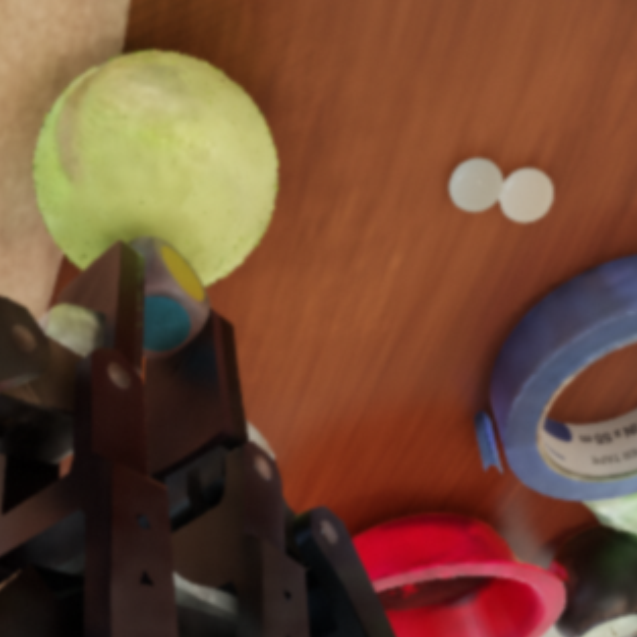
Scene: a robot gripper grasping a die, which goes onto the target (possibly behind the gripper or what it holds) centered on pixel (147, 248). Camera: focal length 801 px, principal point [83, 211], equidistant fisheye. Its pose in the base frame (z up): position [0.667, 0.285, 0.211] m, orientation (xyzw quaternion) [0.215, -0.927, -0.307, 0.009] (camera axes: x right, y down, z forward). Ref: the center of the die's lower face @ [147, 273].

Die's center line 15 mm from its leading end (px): [150, 311]
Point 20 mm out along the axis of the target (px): [142, 306]
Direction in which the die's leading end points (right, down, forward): [0.02, -0.50, 0.87]
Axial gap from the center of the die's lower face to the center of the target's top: 3.1 mm
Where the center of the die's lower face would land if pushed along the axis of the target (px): [148, 264]
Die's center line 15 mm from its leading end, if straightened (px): [144, 316]

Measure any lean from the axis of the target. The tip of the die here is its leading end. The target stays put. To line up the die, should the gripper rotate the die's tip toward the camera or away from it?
Rotate the tip 5.6° toward the camera.

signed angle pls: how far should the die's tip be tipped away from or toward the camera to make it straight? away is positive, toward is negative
-5.6°

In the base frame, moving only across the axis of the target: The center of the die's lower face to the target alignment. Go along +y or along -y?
-y

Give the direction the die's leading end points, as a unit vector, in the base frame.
[0.05, 0.13, -0.99]

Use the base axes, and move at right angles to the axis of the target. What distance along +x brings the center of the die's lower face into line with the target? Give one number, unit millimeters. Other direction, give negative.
2.2

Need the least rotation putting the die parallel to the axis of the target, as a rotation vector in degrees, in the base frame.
[-7, 3, 0]

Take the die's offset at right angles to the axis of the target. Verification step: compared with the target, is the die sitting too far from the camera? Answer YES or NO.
YES

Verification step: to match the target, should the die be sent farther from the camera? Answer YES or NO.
NO

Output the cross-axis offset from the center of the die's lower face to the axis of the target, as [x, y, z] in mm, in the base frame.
[2.2, -4.1, 0.0]

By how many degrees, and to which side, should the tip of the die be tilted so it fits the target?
5.3° to the right

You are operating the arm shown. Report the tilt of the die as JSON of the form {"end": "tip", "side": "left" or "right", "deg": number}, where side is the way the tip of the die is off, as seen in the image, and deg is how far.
{"end": "tip", "side": "left", "deg": 5.3}
